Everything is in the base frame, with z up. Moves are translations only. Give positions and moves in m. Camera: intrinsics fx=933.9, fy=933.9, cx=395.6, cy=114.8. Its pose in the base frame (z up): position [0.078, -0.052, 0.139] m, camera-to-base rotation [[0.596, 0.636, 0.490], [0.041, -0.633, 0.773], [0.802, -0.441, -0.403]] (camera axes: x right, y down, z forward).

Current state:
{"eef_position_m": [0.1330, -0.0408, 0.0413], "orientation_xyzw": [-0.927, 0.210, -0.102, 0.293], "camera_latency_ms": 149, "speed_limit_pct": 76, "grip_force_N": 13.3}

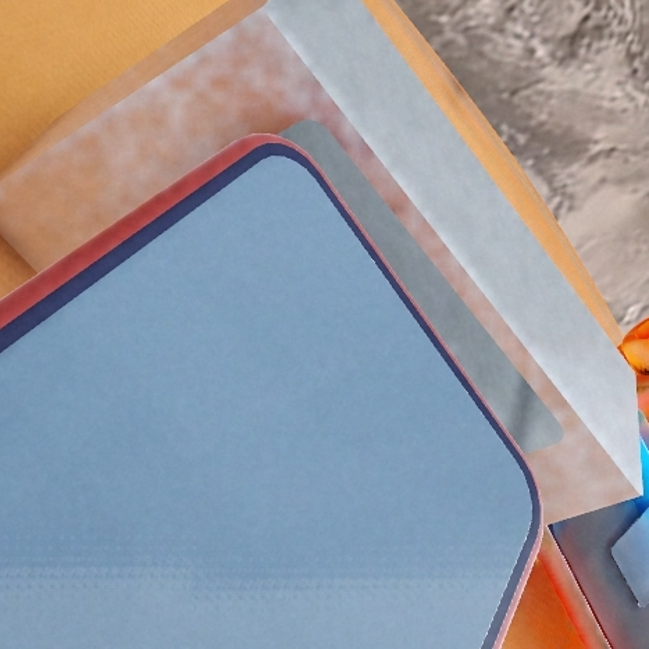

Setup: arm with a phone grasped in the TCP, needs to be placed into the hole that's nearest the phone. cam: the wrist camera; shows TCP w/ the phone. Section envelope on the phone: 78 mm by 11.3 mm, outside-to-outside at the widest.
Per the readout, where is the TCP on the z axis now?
0.0413

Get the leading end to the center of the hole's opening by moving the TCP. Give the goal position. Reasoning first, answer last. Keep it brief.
Now at [0.1330, -0.0408, 0.0413]
Move by [0.0075, 0.0096, -0.0015]
x: 0.1330 + 0.0075 = 0.1405
y: -0.0408 + 0.0096 = -0.0312
z: 0.0413 - 0.0015 = 0.0398
So: [0.1405, -0.0312, 0.0398]
